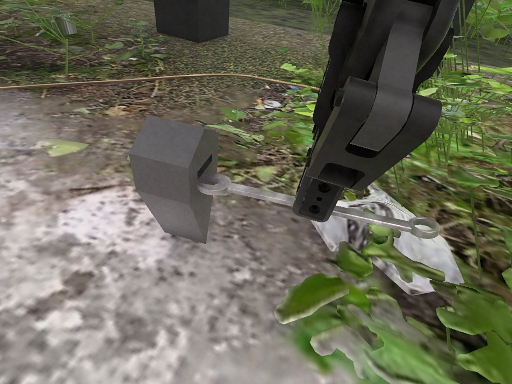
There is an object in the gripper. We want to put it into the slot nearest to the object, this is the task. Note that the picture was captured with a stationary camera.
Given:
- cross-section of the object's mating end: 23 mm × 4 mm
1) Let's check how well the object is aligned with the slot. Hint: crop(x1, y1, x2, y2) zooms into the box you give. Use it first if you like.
crop(160, 110, 340, 290)
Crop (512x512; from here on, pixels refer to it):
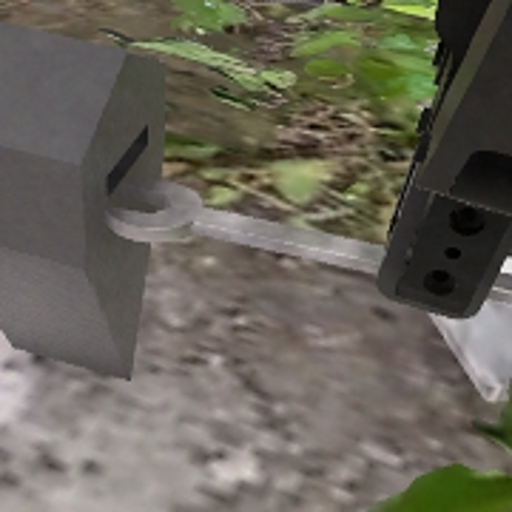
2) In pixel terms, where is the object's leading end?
[113, 201]
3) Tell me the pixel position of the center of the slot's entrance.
[128, 159]
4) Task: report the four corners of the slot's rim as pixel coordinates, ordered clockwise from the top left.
[148, 123], [148, 144], [107, 199], [106, 177]
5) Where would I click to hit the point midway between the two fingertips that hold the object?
[438, 249]
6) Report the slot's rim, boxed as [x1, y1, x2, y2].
[106, 123, 148, 199]
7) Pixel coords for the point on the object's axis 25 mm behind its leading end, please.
[215, 223]
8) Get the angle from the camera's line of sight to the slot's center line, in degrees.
71
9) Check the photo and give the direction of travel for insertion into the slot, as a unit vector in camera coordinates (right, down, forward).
[-0.96, -0.24, 0.14]
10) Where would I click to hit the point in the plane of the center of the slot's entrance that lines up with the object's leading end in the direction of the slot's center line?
[104, 198]
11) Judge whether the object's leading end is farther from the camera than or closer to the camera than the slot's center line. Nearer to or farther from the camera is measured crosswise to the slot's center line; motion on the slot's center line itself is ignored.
Closer
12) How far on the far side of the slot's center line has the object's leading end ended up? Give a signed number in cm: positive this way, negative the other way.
-0.96
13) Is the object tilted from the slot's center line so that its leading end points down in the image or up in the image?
Down
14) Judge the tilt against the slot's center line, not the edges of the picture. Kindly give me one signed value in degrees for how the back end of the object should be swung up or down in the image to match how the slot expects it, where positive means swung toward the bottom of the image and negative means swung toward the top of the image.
+2°
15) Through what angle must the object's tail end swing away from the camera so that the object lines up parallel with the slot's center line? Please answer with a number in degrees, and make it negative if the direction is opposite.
0
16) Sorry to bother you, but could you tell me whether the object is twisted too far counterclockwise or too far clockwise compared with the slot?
Clockwise
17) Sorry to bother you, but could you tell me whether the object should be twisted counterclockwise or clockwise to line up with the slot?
Counterclockwise
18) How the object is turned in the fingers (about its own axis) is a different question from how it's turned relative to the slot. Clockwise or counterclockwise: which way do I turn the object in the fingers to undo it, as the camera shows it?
counterclockwise
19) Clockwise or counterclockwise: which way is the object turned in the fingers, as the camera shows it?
clockwise
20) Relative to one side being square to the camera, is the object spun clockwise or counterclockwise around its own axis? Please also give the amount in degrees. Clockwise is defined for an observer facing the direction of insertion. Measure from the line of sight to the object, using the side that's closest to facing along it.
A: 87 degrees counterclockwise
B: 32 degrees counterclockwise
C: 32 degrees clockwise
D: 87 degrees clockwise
B
